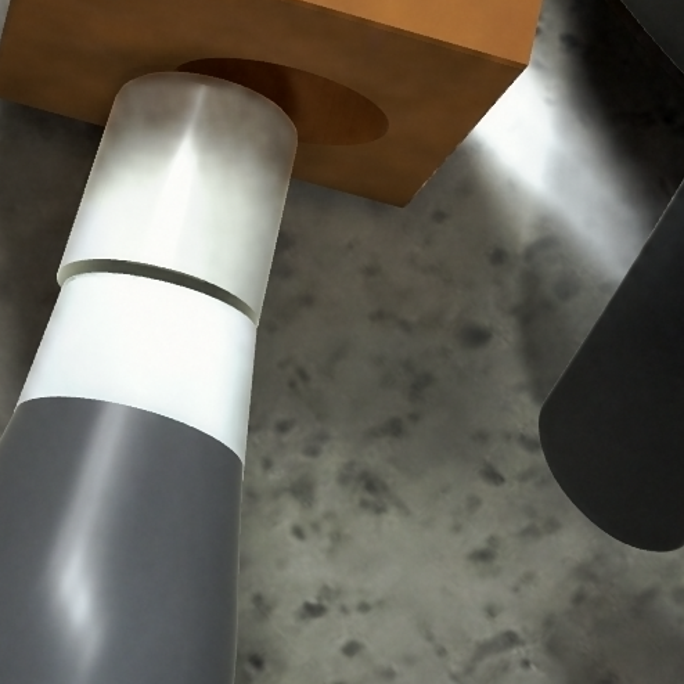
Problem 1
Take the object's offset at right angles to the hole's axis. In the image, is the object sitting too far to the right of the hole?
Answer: No

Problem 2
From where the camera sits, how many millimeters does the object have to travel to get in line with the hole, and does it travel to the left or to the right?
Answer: 11.1 mm, to the right

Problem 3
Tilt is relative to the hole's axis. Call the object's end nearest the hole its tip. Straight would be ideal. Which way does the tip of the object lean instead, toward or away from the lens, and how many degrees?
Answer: Away from the lens, 4°
